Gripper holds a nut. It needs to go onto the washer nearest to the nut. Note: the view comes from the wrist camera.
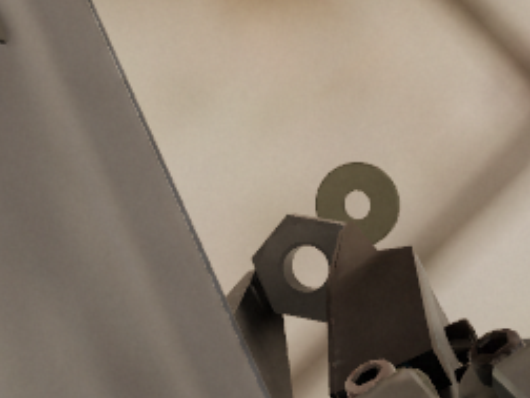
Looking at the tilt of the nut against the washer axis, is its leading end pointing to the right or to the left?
left
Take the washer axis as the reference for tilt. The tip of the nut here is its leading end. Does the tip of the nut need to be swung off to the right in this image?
Yes.
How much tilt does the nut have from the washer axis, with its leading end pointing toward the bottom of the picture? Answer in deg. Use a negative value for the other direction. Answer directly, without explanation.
2
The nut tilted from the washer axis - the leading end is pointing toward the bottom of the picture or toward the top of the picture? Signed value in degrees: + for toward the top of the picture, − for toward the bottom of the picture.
-2
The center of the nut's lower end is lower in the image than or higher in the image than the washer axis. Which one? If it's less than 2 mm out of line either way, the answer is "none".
lower
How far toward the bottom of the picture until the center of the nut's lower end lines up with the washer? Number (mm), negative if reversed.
-7.4
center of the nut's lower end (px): x=314, y=265
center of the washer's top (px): x=355, y=205
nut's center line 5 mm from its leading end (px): x=308, y=267
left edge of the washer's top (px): x=314, y=204
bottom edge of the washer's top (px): x=355, y=248
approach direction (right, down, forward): [0.28, -0.06, 0.96]
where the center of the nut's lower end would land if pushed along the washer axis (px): x=367, y=245
